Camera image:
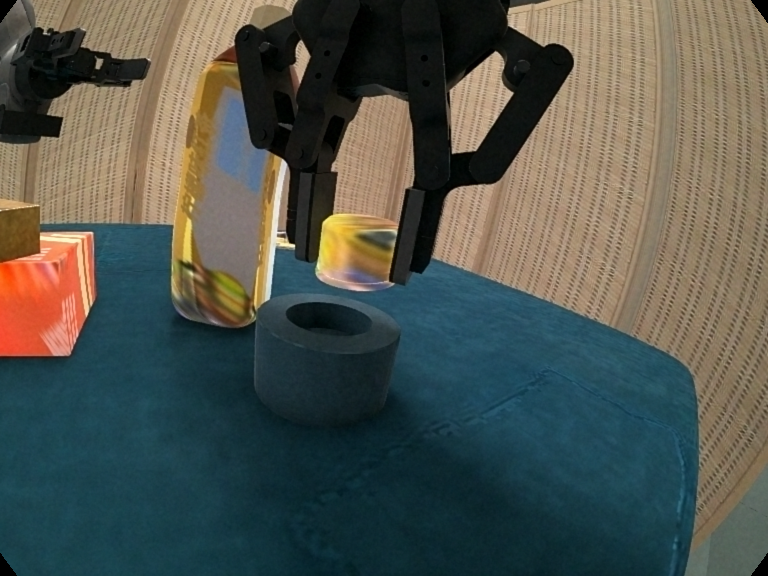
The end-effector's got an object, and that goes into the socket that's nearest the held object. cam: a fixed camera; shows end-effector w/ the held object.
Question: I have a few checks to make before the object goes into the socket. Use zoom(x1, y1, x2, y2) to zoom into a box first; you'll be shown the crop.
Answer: zoom(210, 170, 450, 410)
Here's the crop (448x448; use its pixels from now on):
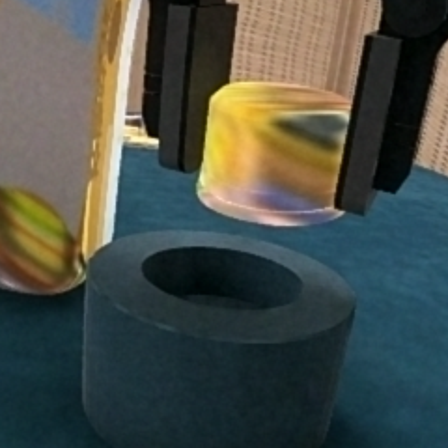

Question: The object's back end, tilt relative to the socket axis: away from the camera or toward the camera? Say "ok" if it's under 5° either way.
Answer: toward

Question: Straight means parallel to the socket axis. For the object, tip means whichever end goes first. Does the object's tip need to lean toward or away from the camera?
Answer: It needs to lean toward the camera.

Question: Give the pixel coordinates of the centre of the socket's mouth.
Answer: [223, 274]

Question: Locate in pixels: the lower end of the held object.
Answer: [272, 195]

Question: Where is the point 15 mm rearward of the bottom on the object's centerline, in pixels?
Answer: [280, 133]

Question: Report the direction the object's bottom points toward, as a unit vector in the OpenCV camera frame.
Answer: [-0.15, 0.90, 0.40]

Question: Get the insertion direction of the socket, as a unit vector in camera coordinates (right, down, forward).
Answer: [-0.19, 0.95, 0.26]

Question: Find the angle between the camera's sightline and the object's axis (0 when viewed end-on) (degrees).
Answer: 68

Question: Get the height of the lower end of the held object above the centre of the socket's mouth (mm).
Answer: 21

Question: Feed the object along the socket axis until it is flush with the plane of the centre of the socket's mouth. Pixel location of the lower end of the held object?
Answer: [258, 280]
